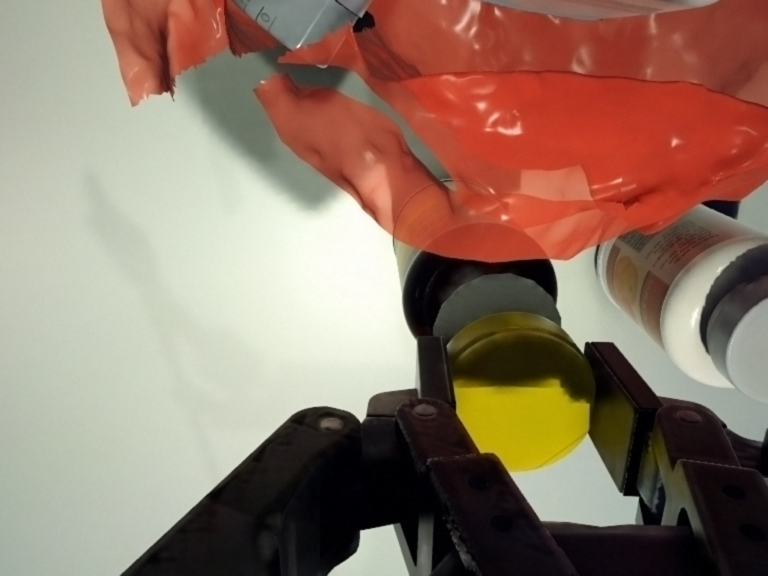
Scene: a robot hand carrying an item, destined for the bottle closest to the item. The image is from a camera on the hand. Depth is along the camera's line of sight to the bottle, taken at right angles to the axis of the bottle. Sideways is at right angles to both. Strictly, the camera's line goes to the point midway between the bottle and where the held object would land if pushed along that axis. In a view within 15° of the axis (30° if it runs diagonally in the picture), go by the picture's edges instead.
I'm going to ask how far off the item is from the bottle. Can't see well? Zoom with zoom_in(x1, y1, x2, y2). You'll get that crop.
zoom_in(330, 200, 630, 500)
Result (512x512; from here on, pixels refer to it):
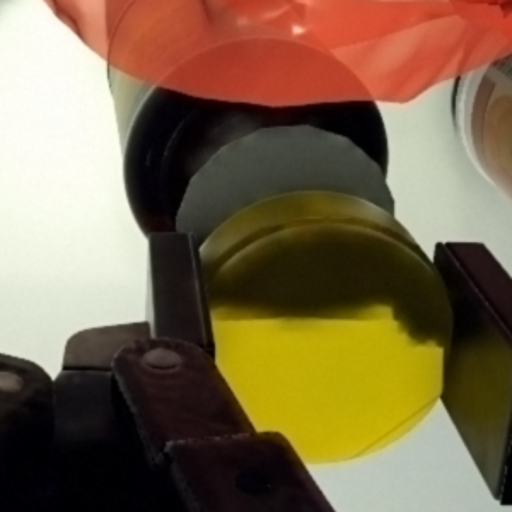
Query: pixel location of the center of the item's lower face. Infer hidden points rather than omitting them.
(305, 305)
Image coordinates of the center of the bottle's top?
(285, 230)
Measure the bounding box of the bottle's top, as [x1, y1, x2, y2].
[175, 125, 395, 327]
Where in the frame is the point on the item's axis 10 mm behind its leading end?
(317, 338)
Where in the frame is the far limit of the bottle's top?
(326, 317)
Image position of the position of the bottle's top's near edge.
(242, 136)
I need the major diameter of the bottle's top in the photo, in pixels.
223
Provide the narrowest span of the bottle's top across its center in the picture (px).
197
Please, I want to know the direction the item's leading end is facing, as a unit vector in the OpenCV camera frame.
[0.02, -0.35, 0.94]
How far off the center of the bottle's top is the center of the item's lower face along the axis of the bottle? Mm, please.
8.1 mm
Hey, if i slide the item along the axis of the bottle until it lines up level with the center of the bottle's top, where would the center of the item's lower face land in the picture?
(295, 282)
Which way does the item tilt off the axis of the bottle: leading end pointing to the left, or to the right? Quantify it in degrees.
3° right
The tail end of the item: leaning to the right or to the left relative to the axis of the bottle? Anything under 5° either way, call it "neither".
neither
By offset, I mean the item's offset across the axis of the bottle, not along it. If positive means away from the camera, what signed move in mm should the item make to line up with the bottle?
-9.5 mm
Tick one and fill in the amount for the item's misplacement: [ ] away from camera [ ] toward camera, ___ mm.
Away from camera, 9.5 mm
